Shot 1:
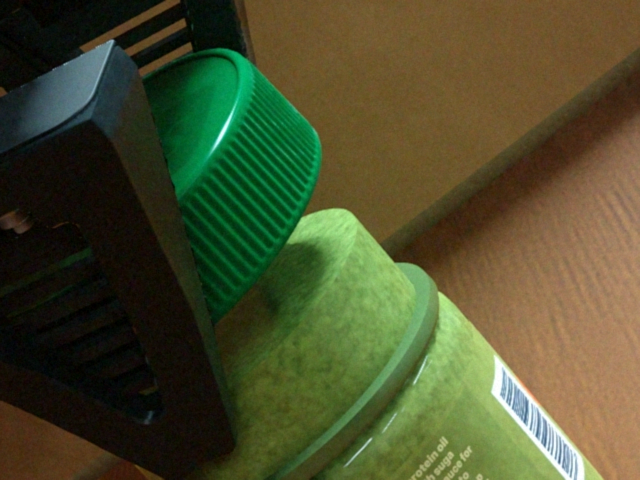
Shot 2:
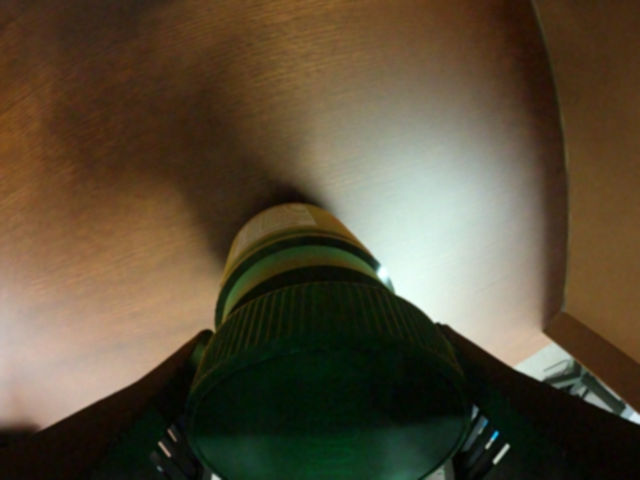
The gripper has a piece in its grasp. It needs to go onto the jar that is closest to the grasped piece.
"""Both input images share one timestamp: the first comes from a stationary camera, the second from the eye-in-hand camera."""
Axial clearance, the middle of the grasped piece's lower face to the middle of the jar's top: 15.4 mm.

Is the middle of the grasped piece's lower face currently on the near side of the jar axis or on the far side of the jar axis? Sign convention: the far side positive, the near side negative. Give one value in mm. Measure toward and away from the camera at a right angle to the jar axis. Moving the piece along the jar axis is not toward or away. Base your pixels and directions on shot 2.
0.8
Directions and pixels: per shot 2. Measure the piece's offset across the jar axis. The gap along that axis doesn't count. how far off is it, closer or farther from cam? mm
farther, 0.8 mm
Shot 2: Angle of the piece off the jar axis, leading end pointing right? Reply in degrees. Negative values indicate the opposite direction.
8
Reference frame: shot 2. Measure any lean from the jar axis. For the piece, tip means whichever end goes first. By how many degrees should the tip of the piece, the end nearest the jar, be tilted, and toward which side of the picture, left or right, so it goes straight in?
8° to the left
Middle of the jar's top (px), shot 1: [227, 320]
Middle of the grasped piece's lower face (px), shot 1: [175, 256]
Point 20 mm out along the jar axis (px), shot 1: [155, 240]
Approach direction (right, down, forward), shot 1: [0.62, 0.72, 0.30]
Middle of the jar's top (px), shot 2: [317, 356]
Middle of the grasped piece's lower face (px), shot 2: [326, 392]
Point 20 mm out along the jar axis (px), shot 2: [329, 402]
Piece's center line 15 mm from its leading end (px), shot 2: [330, 436]
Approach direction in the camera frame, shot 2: [-0.16, -0.29, 0.94]
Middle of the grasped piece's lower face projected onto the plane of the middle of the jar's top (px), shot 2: [317, 358]
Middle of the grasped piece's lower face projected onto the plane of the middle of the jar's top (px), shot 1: [230, 317]
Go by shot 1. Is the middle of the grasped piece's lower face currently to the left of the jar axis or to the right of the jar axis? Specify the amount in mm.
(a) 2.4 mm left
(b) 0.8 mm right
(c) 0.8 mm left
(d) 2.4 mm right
b
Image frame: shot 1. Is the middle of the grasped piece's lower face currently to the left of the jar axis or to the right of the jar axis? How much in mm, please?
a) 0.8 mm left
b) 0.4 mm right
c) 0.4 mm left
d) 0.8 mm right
d
